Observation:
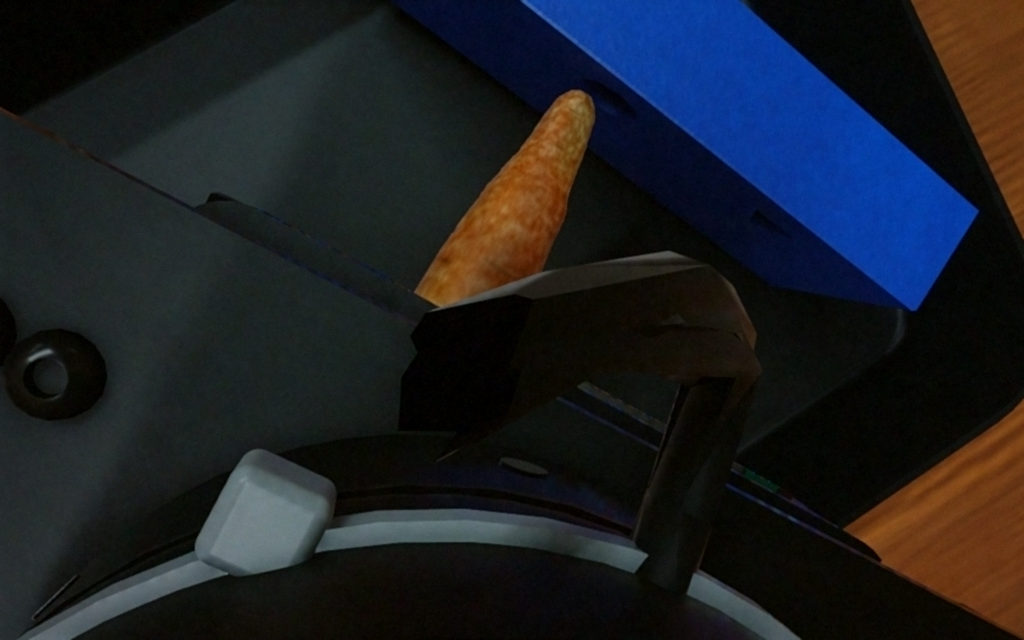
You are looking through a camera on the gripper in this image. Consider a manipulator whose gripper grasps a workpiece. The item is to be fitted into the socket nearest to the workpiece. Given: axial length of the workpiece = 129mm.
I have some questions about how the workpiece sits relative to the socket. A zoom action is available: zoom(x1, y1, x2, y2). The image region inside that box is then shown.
zoom(390, 0, 740, 350)
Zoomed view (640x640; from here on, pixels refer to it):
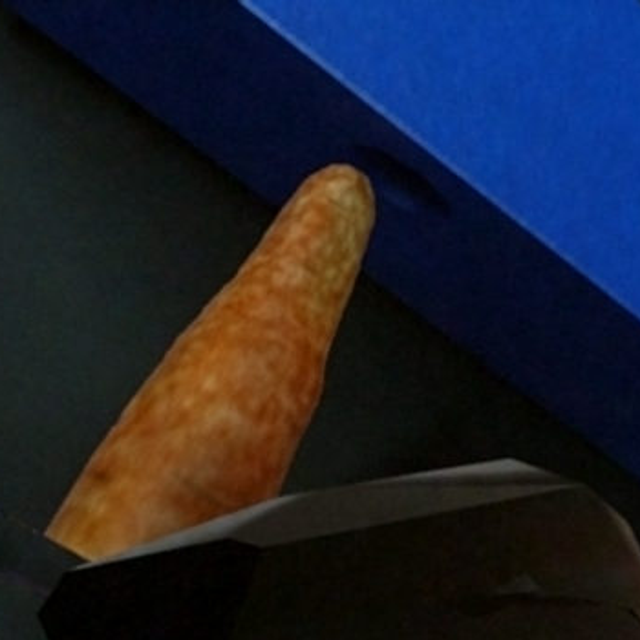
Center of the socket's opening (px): (396, 182)
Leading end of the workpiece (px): (356, 167)
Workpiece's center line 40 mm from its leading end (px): (180, 507)
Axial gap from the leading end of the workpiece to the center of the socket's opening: 3.2 mm
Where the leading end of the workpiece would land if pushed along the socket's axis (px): (372, 142)

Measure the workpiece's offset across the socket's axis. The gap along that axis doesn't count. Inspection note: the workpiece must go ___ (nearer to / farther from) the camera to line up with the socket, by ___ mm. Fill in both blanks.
Farther from, 6.7 mm

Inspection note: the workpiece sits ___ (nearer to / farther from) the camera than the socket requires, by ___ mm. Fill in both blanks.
Nearer to, 6.7 mm

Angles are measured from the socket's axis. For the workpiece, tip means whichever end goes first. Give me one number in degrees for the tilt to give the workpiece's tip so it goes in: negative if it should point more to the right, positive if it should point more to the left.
-5°

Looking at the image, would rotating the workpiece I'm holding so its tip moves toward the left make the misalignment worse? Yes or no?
Yes

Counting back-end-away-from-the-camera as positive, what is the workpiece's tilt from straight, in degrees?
-4 degrees

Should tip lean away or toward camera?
toward
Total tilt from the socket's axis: 7 deg
